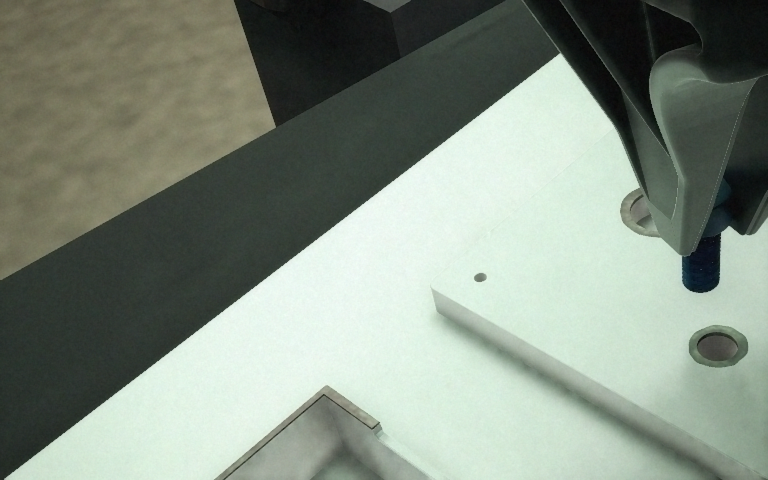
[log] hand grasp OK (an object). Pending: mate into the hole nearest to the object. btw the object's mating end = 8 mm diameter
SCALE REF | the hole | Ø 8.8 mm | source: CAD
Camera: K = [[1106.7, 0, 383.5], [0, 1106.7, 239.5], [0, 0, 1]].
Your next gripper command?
Tilt the object's rear end 4° away from the camera, pivoting on its bottom. Shift the object 3 mm right and 7 mm towards the camera. Then push it straight in.
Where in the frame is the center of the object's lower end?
(700, 280)
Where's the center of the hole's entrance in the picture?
(717, 346)
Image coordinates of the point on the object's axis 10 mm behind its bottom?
(701, 249)
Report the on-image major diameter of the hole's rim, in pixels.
41
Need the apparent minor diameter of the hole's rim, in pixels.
29
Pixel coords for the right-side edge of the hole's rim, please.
(738, 346)
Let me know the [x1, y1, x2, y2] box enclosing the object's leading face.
[682, 267, 719, 294]
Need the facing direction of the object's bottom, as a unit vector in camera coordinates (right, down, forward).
[0.19, 0.69, 0.70]
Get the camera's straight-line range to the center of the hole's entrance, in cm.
26.3 cm
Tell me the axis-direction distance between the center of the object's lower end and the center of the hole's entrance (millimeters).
14
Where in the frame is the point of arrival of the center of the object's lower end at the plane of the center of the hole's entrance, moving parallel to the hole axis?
(702, 324)
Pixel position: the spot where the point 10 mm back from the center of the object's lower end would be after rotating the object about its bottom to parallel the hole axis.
(699, 247)
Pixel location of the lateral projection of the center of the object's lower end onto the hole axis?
(716, 302)
